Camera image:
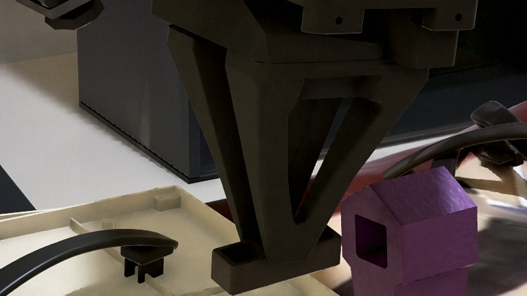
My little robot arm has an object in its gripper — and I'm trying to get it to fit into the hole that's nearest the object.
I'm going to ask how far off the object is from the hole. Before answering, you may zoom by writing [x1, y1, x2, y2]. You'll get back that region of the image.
[160, 16, 440, 296]
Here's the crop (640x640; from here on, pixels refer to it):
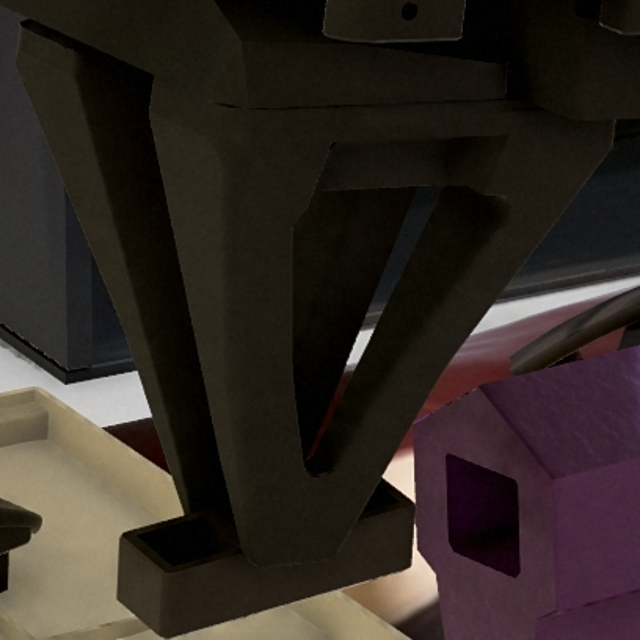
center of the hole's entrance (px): (482, 515)
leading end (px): (391, 517)
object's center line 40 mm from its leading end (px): (162, 582)
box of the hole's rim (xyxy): [445, 451, 520, 580]
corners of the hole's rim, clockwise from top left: (445, 451), (517, 480), (520, 580), (448, 549)
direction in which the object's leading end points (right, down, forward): [0.84, -0.21, 0.50]
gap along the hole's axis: 1.51 cm
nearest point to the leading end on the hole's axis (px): (400, 537)
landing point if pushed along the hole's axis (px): (473, 495)
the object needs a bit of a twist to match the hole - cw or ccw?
ccw
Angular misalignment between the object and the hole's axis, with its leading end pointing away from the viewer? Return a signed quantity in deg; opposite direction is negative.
-1
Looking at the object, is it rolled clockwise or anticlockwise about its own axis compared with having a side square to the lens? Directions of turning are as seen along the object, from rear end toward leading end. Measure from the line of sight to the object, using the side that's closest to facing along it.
clockwise
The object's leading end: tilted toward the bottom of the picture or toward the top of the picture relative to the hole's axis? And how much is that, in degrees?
up, 1°
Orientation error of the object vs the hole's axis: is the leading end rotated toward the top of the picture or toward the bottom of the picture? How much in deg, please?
up, 1°
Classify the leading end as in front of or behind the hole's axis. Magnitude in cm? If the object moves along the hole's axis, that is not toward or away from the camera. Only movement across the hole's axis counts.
behind, 0.11 cm
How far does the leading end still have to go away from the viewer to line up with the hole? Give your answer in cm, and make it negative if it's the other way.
-0.11
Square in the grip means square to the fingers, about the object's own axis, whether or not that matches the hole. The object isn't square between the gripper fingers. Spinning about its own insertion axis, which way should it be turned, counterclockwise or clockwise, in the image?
counterclockwise
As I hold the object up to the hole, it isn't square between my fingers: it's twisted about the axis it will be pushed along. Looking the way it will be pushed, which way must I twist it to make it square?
Counterclockwise
